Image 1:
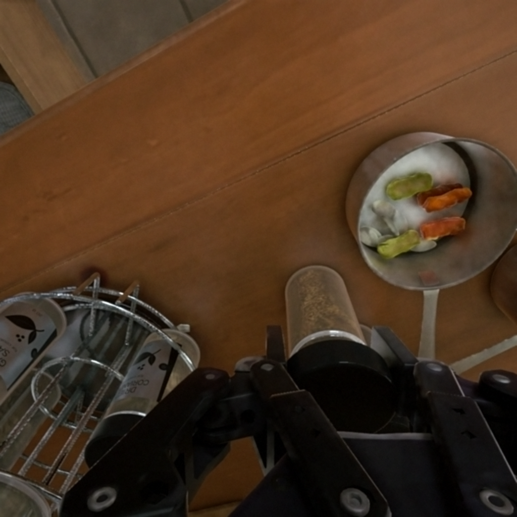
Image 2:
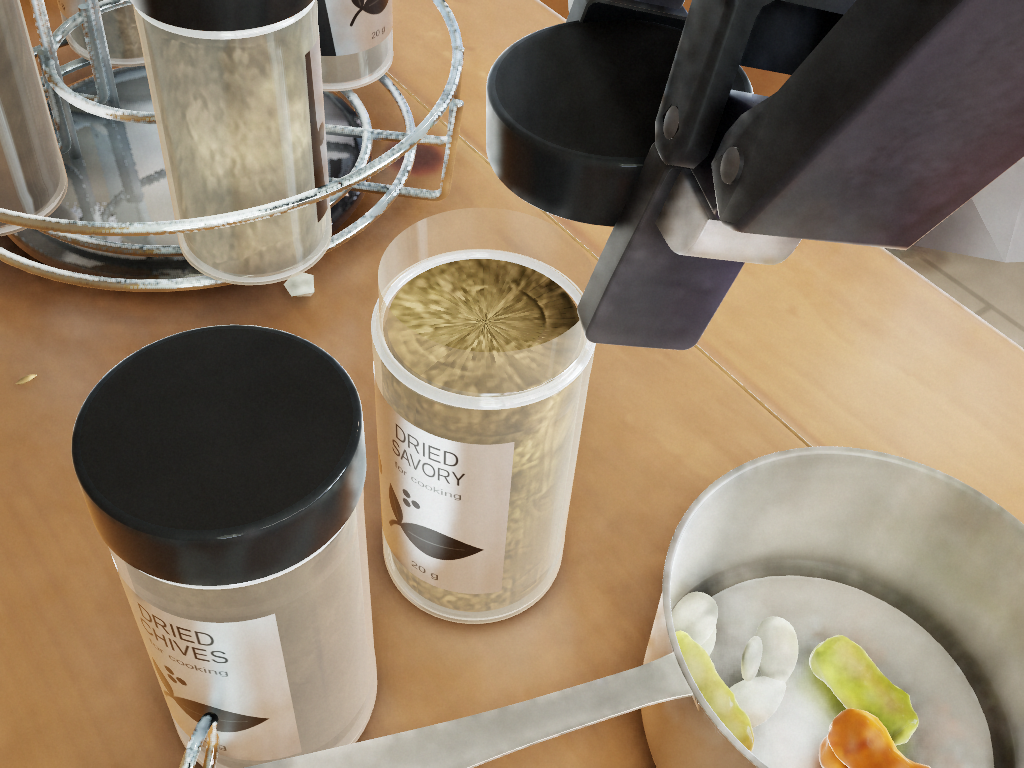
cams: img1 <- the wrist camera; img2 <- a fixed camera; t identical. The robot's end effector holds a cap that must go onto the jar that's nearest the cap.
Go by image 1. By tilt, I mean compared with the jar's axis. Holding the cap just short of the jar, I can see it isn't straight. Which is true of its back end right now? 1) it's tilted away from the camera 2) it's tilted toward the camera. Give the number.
1
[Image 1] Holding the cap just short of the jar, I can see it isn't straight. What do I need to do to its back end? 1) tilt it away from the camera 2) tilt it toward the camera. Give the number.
2
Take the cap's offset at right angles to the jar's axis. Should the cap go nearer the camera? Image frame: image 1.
No
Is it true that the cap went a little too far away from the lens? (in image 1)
No
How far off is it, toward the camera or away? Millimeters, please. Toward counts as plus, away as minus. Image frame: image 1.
+23 mm
